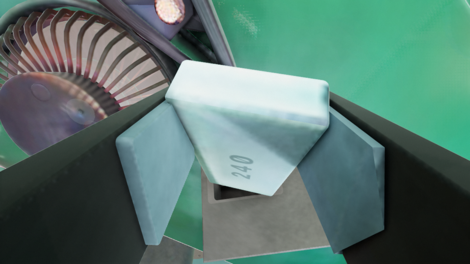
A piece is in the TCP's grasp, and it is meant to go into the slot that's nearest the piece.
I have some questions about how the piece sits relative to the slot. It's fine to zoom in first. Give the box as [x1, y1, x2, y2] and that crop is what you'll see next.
[130, 70, 320, 260]
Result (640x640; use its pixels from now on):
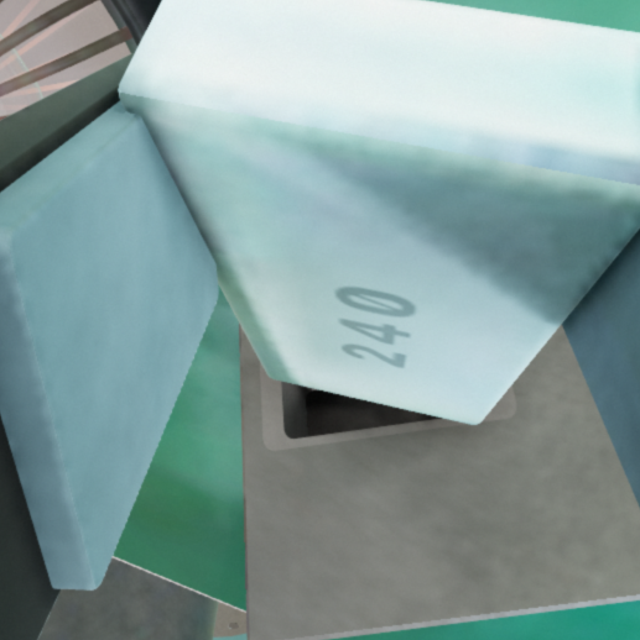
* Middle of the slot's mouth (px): (383, 383)
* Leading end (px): (379, 364)
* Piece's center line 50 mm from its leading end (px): (384, 263)
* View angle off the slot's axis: 14.4°
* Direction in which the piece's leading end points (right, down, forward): [0.02, 0.48, 0.88]
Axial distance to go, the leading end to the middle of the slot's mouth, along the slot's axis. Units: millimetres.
Hard to tell from nearly end-on: roughly 6 to 22 mm. A side view would help.
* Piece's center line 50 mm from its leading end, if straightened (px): (350, 261)
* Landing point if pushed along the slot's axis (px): (383, 381)
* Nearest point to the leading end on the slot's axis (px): (378, 365)
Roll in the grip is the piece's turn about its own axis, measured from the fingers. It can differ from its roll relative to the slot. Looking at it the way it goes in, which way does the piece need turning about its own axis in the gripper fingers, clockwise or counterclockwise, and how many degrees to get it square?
11.0° counterclockwise
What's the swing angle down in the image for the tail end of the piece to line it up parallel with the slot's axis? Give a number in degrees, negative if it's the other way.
-0.5
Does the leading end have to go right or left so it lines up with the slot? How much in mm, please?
Left, 0.1 mm
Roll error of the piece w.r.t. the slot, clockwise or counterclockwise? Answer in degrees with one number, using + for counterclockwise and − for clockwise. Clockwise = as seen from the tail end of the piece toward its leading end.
-19.4
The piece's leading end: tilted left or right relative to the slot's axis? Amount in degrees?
Left, 5.2°
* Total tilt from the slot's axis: 5.3°
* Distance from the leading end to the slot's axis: 0.3 mm
